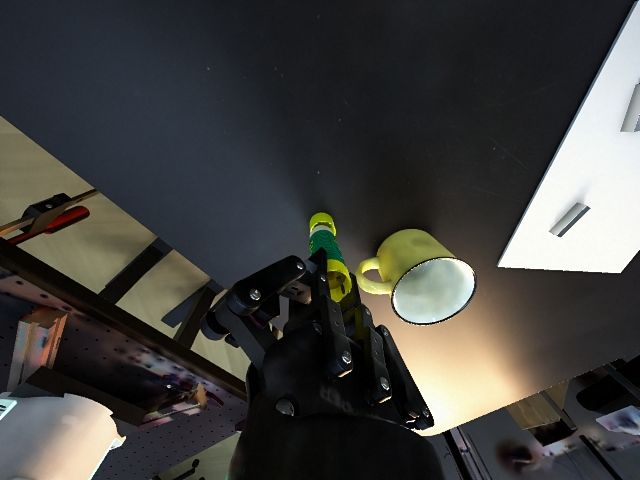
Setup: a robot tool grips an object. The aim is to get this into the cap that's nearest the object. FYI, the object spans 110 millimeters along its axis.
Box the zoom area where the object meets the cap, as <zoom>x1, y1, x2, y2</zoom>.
<zoom>250, 170, 360, 280</zoom>
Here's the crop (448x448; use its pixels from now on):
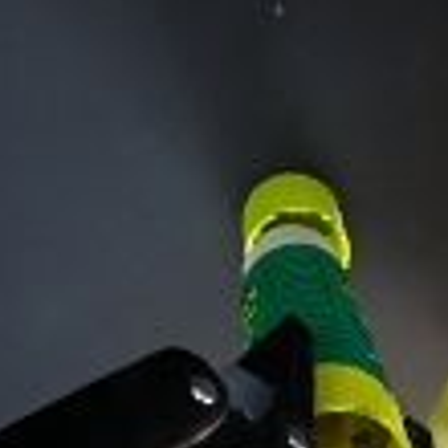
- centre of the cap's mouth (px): x=297, y=255
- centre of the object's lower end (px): x=289, y=264
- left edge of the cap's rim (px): x=250, y=263
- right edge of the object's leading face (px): x=331, y=257
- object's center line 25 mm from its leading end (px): x=296, y=297
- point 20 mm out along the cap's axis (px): x=303, y=287
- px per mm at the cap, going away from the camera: 3.1
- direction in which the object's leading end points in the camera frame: [-0.07, -0.37, 0.93]
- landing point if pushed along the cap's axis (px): x=288, y=257

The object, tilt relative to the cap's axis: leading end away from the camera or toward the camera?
away

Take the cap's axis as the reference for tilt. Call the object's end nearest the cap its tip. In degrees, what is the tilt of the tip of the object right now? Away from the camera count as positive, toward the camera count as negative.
+5.8°

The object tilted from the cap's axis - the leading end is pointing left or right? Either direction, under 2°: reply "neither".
neither
